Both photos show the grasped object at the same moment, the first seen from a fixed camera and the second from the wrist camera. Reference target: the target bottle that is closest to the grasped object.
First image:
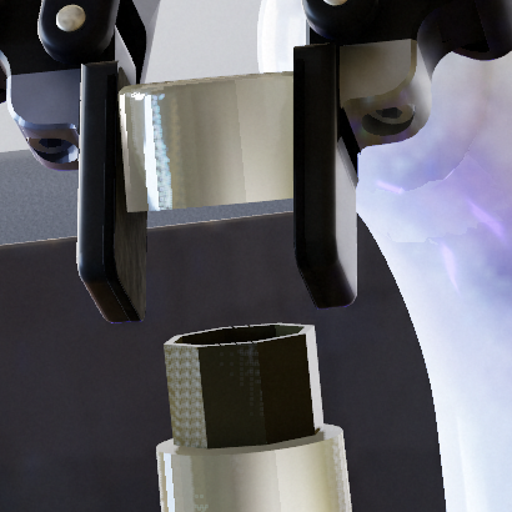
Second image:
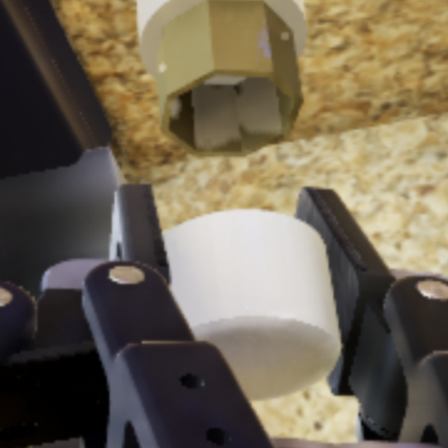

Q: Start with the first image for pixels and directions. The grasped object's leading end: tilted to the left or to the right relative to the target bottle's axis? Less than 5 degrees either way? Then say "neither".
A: neither

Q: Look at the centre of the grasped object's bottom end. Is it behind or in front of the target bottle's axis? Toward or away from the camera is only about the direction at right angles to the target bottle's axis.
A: in front

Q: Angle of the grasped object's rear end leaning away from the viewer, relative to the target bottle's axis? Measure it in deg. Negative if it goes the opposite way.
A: 4

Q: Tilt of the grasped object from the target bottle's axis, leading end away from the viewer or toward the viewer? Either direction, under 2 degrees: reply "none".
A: toward
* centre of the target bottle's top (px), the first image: (239, 334)
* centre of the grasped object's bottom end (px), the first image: (221, 203)
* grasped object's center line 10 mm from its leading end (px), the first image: (215, 140)
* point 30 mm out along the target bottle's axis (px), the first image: (221, 152)
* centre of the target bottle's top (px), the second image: (229, 116)
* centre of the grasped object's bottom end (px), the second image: (234, 263)
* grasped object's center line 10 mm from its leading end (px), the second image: (240, 313)
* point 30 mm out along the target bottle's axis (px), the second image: (245, 264)
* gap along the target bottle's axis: 23 mm
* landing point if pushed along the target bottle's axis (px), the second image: (224, 158)
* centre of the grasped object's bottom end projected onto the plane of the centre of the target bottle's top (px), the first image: (234, 344)

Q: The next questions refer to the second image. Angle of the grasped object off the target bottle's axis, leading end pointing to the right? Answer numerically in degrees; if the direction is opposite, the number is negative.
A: -1

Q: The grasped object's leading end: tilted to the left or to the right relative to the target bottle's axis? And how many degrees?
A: left, 1 degree

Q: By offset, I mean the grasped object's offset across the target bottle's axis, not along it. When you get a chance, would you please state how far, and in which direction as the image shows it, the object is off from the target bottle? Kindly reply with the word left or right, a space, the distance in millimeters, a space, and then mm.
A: left 2 mm

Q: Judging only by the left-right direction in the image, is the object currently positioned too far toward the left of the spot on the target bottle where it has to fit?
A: Yes
